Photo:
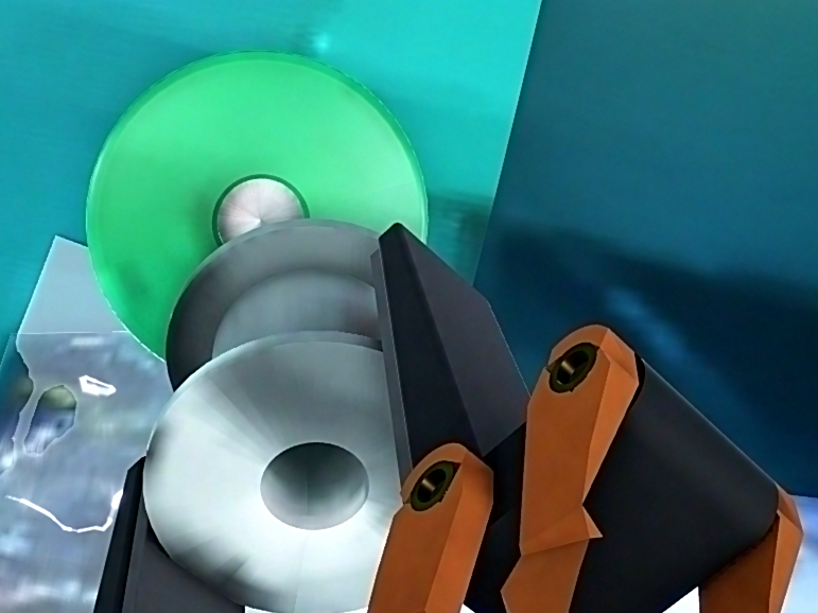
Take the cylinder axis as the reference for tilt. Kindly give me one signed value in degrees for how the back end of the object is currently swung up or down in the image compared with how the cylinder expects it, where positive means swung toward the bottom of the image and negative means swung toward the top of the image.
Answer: +18°
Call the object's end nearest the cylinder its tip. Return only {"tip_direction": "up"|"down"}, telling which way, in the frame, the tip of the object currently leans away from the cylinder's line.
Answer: {"tip_direction": "up"}
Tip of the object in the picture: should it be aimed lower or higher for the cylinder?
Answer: lower
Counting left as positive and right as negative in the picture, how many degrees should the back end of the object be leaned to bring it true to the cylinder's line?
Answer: -5°
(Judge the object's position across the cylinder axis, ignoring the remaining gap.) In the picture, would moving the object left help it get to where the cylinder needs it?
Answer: Yes
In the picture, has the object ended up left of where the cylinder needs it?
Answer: No
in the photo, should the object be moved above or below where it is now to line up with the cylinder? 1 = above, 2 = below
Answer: 1
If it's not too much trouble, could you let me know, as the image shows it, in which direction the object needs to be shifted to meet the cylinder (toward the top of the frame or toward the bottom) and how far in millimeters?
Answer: Toward the top of the frame, 19 mm
